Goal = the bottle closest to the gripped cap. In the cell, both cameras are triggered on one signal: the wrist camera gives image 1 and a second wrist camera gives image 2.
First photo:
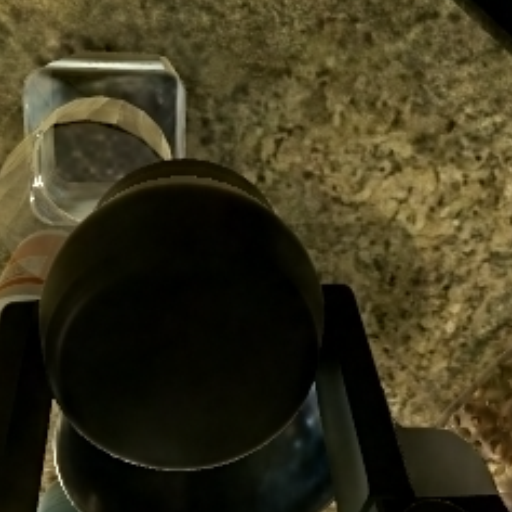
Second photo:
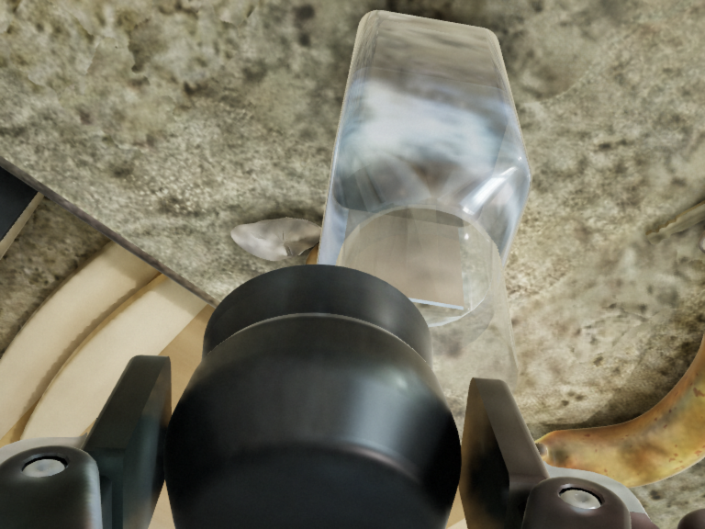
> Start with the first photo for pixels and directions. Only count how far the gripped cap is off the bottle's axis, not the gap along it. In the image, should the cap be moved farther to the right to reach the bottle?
No
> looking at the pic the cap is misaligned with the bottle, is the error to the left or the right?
to the right
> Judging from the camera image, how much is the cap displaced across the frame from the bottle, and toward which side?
23.2 mm toward the right
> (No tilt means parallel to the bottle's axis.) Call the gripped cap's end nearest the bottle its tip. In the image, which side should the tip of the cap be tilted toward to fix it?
Left
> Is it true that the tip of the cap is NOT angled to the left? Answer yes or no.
yes
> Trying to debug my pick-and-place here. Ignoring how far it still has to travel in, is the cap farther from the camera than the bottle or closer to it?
Farther
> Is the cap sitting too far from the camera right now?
Yes
